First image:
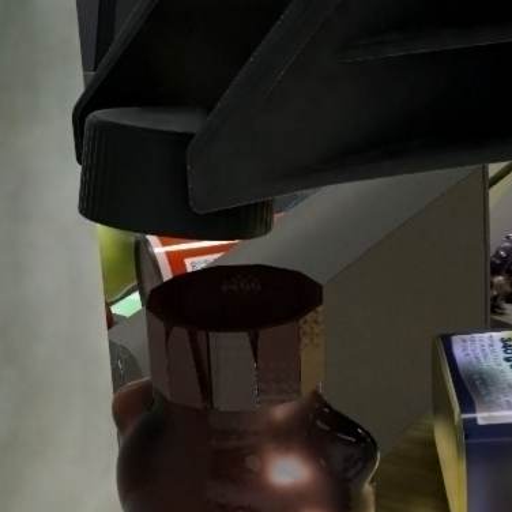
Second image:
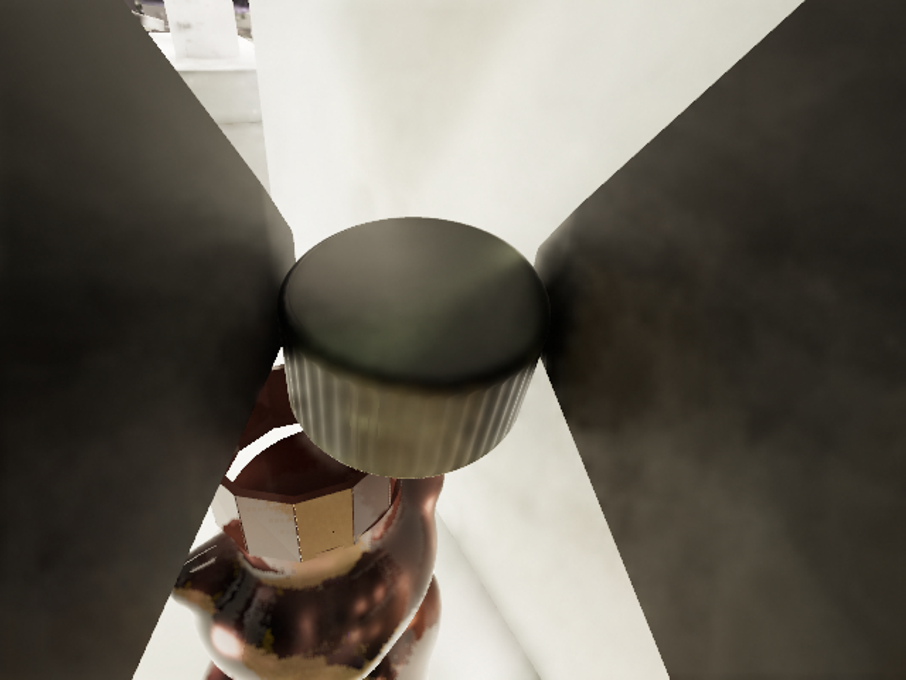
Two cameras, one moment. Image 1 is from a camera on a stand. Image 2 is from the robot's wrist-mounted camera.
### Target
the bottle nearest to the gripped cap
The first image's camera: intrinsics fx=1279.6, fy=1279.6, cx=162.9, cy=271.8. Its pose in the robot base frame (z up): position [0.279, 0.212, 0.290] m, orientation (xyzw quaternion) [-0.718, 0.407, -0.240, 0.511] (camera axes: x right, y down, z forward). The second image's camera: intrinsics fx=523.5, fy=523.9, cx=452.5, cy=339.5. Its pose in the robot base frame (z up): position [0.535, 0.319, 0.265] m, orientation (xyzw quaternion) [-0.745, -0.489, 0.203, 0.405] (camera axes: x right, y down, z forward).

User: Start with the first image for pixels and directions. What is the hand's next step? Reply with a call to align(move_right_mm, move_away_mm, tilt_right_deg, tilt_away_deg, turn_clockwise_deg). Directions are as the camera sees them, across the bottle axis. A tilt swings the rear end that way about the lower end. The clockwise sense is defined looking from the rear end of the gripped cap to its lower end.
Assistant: align(10.8, -14.7, -9, -6, 0)
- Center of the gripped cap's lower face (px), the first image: x=174, y=221
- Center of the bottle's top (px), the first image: x=234, y=296
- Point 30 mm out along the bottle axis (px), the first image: x=226, y=142
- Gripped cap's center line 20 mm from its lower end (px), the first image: x=183, y=119
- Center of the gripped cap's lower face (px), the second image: x=410, y=374
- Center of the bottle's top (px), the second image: x=301, y=421
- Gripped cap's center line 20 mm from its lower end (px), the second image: x=417, y=283
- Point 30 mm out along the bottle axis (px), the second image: x=285, y=267
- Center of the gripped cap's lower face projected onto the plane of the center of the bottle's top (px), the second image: x=407, y=420
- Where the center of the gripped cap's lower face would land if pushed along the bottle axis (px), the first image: x=177, y=271
